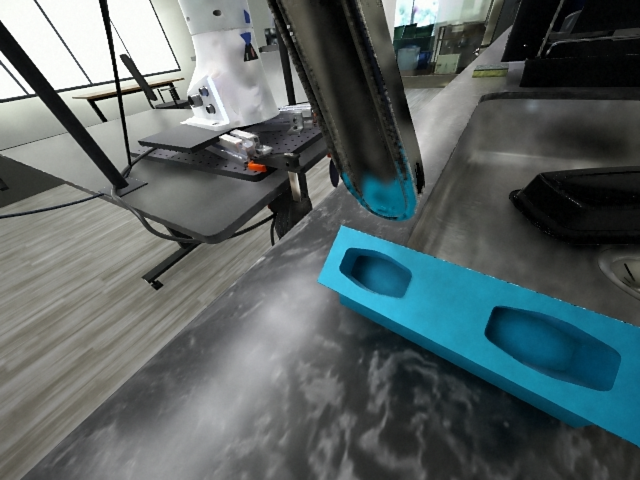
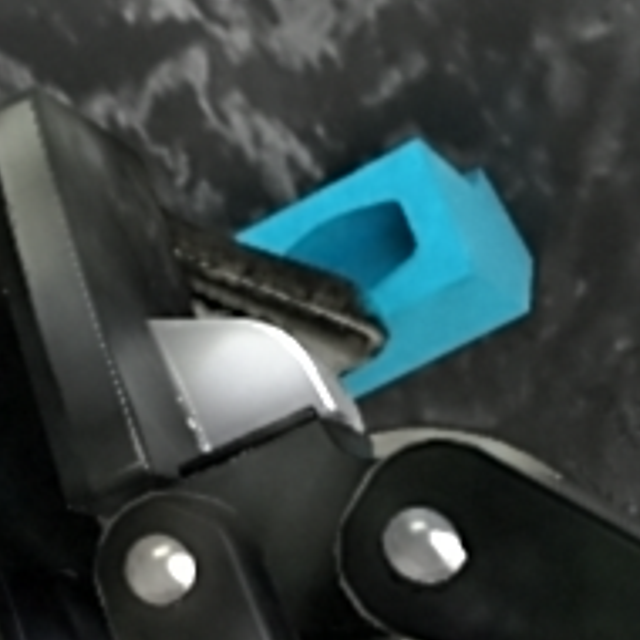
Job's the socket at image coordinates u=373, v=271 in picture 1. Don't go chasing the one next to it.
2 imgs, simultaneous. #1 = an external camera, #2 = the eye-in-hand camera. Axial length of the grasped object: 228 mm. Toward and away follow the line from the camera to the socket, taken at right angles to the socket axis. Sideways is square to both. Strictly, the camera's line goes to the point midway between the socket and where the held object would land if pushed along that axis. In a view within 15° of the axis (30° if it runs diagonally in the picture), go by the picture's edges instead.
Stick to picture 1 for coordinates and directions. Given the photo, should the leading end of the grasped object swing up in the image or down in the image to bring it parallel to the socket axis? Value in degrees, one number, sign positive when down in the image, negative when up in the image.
-4

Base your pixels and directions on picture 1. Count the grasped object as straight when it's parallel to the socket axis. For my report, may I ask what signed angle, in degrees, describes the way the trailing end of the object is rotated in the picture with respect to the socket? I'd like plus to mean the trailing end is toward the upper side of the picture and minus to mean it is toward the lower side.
+4°

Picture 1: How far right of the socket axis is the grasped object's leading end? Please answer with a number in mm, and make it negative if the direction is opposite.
9

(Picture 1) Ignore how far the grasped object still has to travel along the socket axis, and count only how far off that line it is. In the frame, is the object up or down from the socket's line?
It's up from the line in the frame.
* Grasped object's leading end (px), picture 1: (390, 211)
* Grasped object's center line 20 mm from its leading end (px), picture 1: (379, 178)
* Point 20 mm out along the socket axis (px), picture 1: (361, 263)
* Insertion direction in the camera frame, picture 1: [0.40, 0.24, 0.88]
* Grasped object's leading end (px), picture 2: (349, 352)
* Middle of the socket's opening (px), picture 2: (341, 259)
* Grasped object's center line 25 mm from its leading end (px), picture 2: (286, 321)
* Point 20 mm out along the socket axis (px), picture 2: (288, 226)
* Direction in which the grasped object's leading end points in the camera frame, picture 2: [0.33, 0.40, 0.86]
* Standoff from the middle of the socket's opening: 12 mm
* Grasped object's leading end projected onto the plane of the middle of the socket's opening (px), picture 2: (380, 367)
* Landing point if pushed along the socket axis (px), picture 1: (394, 222)
